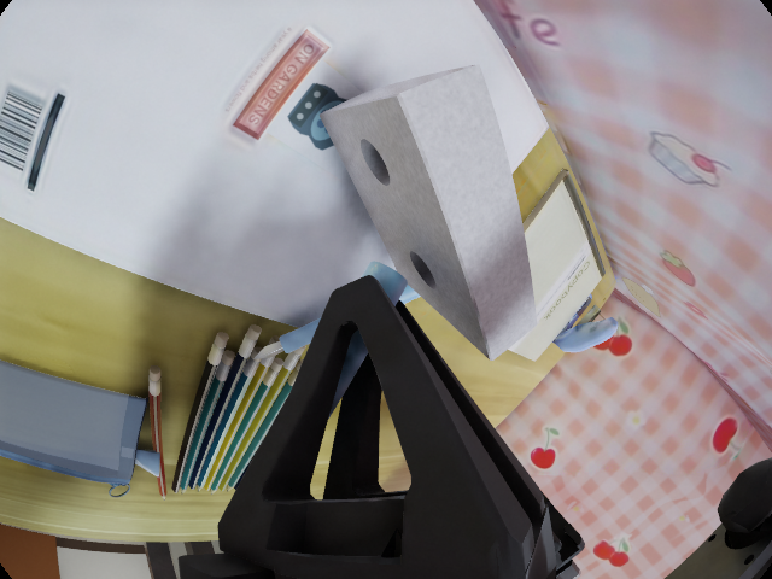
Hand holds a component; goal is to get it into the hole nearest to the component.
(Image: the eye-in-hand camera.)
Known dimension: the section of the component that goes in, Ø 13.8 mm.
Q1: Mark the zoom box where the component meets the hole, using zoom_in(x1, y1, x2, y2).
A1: zoom_in(330, 190, 460, 320)
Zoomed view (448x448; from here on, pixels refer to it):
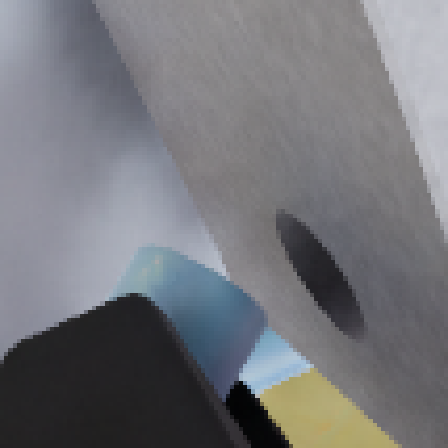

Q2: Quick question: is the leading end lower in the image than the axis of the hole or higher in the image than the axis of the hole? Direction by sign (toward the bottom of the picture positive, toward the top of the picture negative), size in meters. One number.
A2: -0.0054

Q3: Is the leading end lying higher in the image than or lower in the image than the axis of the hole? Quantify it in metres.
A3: 0.0054 m higher

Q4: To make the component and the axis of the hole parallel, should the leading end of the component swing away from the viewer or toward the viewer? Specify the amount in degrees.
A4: 3 deg toward
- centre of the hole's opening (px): (320, 276)
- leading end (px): (204, 283)
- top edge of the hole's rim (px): (277, 211)
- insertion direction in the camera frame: [0.83, -0.54, 0.13]
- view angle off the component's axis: 78 deg
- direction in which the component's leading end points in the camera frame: [0.50, -0.85, 0.16]
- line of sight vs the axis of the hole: 76 deg
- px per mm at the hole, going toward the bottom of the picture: 10.4

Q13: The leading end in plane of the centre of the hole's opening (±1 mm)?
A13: no
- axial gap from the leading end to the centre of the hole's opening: 0.0103 m
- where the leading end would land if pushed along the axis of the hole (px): (296, 223)
